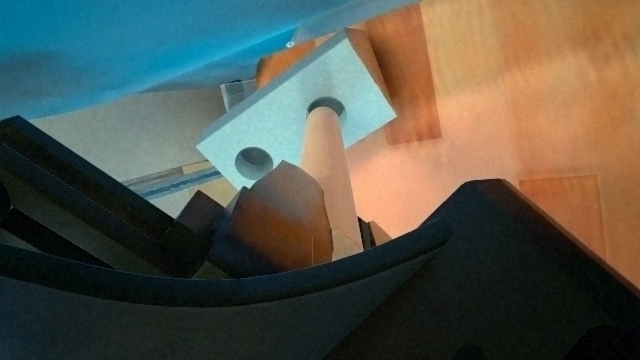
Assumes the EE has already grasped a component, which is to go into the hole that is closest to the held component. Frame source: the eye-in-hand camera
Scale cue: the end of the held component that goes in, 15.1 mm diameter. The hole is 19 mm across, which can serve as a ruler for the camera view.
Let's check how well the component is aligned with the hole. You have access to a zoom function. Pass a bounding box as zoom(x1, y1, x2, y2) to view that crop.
zoom(220, 80, 370, 230)
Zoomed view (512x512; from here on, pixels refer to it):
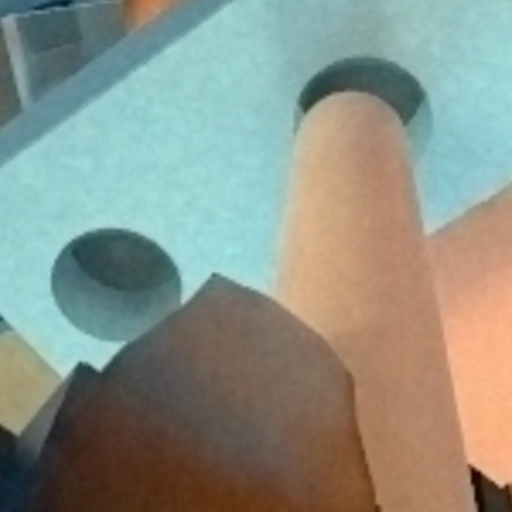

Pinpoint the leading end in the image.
(351, 146)

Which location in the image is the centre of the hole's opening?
(363, 123)

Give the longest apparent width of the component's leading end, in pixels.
112

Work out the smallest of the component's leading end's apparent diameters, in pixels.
109

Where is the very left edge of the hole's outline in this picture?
(293, 128)

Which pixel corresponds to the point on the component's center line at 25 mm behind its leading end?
(353, 196)

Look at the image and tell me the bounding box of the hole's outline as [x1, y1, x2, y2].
[293, 56, 432, 187]

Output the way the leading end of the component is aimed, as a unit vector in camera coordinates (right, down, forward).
[0.00, -0.37, 0.93]

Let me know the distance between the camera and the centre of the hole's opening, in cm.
18.8 cm

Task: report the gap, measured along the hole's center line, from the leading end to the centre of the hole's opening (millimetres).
3.1

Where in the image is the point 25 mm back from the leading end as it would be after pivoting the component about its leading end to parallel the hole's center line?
(355, 229)

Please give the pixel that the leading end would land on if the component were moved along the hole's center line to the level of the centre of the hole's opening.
(351, 136)

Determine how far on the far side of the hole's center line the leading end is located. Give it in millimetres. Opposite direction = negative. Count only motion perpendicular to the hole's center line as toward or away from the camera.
1.8

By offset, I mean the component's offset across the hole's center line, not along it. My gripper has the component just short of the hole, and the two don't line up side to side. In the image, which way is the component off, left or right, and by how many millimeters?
Left, 1.7 mm

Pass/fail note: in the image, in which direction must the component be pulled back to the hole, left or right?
Right

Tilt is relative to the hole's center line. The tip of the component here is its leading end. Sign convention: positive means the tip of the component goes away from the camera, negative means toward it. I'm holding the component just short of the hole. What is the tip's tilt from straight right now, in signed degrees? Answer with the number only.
9.7

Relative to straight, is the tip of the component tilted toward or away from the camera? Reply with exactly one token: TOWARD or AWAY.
AWAY
